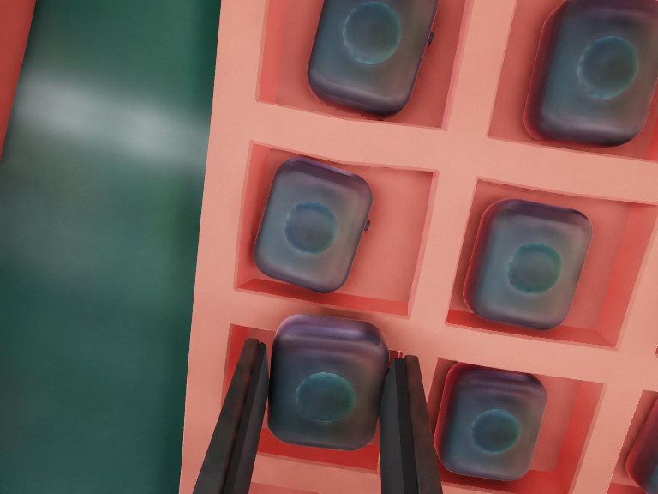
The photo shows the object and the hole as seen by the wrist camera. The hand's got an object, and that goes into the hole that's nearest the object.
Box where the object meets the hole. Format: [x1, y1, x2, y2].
[140, 94, 540, 494]
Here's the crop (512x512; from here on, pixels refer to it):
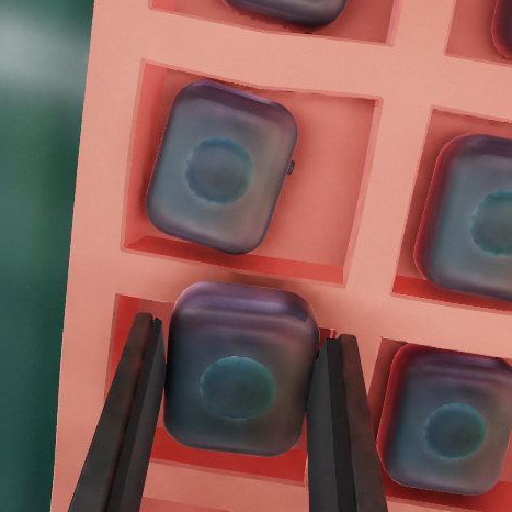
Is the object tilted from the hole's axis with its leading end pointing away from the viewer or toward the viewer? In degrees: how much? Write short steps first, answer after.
If it were straight, the object would be seen about 30° from end-on
It's seen about 37° from end-on
Its rear end leans 37 - 30 = 7° away from the viewer, so its leading end points toward the viewer
=> toward, 7°
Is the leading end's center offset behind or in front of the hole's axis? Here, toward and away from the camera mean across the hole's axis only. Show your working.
Leading end at [239, 358], hole at [214, 393]
Gap along the axis ≈ 10.9 mm
Pushed straight in, it lands at [241, 339]
Its miss has a component of 56.5 px toward the viewer
Scale that way ≈ 2.95 px/mm
Offset = 56.5 / 2.95 = 19.2 mm
=> in front
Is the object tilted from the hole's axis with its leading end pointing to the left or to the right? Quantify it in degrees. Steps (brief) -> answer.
Leading end at [239, 358]
10 mm back along its center line: [237, 382]
If it were straight, that would be at [237, 378]
The difference has a component of 0.7 px to the right
At about 3.8 px/mm, that's 0.7 / 3.8 = 0.2 mm
Its rear end leans asin(0.2 / 10) = 1° that way, so its leading end points to the left
=> left, 1°
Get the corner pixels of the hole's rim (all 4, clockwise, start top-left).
[118, 294], [337, 330], [305, 486], [100, 451]
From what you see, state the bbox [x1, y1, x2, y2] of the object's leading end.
[167, 274, 320, 433]
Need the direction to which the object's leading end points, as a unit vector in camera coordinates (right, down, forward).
[0.04, -0.29, 0.95]
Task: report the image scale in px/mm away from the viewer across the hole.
2.9
